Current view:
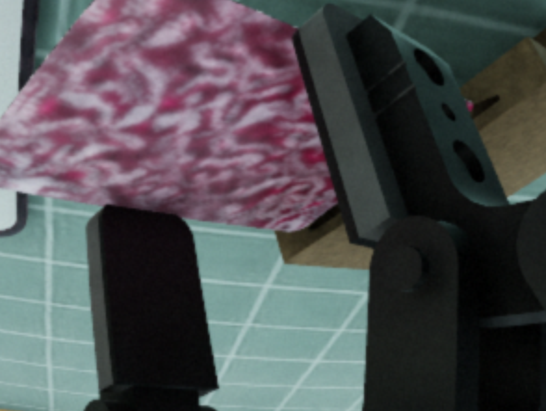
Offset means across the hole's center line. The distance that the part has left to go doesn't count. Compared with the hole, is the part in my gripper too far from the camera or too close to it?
It's too close to the camera.
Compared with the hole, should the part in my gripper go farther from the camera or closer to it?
It should go farther from the camera.
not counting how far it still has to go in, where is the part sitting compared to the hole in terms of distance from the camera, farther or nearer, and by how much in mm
nearer, 2.0 mm
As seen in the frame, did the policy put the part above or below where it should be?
Below
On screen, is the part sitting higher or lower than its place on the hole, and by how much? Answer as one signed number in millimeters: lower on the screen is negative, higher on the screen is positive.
-2.9 mm
